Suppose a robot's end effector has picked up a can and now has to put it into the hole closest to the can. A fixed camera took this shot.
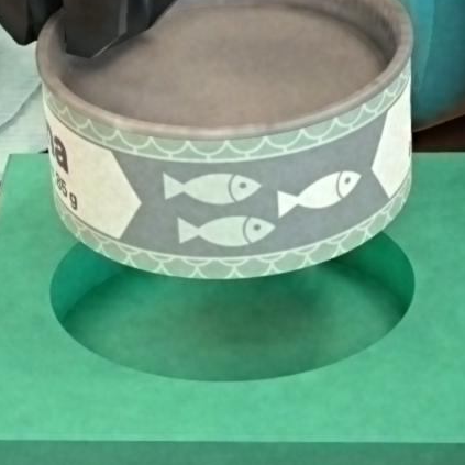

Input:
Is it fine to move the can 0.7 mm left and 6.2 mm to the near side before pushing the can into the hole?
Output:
No. Tilt the can's rear end 4 degrees to the far side, pivoting on its bottom. Then make that move, and guide it straight in.
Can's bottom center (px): (232, 179)
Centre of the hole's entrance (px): (231, 281)
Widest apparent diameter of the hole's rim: 364 px
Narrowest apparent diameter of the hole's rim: 186 px
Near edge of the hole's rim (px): (234, 381)
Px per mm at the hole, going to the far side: 2.8
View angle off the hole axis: 59 degrees
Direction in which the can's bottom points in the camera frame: [0.06, 0.85, 0.53]
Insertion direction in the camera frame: [0.03, 0.88, 0.48]
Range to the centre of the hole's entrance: 42.6 cm
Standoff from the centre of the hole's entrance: 18.0 mm
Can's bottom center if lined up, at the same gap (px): (228, 196)
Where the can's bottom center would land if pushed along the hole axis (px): (234, 265)
